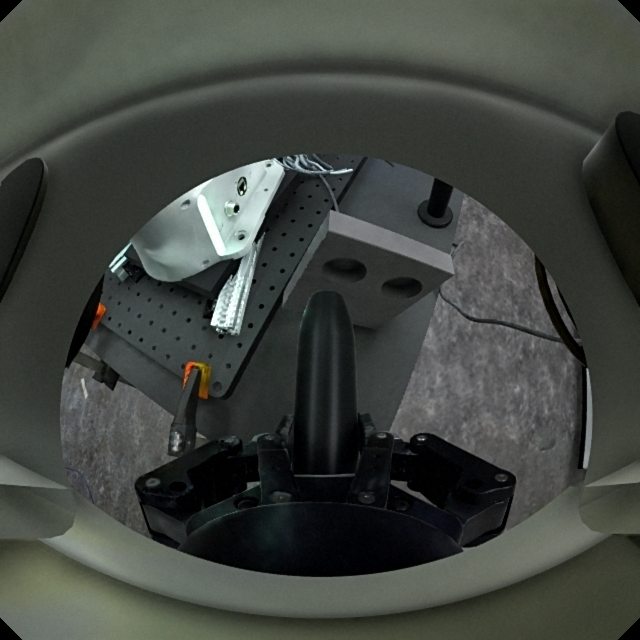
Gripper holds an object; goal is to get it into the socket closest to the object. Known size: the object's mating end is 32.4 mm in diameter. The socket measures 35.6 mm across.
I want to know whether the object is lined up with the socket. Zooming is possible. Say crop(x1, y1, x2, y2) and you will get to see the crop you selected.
crop(190, 120, 510, 440)
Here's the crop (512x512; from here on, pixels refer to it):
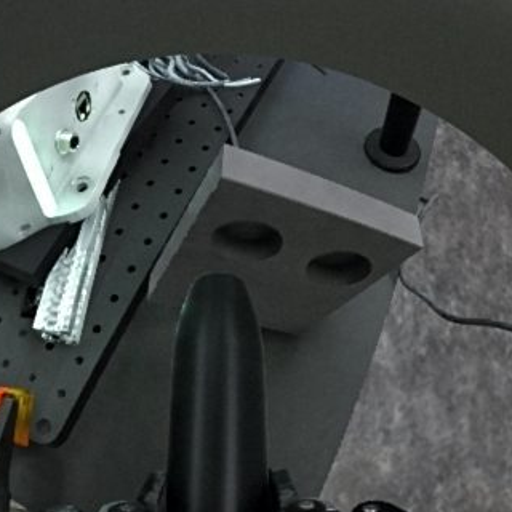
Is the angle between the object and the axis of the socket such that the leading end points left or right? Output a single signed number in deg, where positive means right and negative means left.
-3.4
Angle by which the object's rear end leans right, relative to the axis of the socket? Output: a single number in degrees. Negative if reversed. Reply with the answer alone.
+3.4
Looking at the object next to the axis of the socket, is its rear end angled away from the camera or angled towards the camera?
Towards
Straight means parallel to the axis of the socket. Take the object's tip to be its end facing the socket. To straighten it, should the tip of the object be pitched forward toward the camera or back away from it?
The tip should be pitched forward toward the camera.
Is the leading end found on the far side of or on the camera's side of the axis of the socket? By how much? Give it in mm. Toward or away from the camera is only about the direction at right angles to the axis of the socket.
0.6 mm to the camera's side
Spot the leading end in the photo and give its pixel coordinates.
(218, 285)
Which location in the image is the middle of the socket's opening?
(246, 242)
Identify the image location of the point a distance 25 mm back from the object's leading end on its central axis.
(218, 334)
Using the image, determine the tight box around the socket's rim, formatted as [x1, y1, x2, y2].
[209, 220, 283, 261]
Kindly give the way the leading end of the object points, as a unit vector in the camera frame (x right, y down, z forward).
[0.01, -0.87, 0.49]
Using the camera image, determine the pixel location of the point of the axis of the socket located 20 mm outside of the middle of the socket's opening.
(244, 278)
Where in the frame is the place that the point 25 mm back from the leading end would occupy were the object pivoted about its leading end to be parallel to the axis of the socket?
(214, 336)
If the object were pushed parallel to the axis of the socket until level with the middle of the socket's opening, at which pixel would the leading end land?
(221, 240)
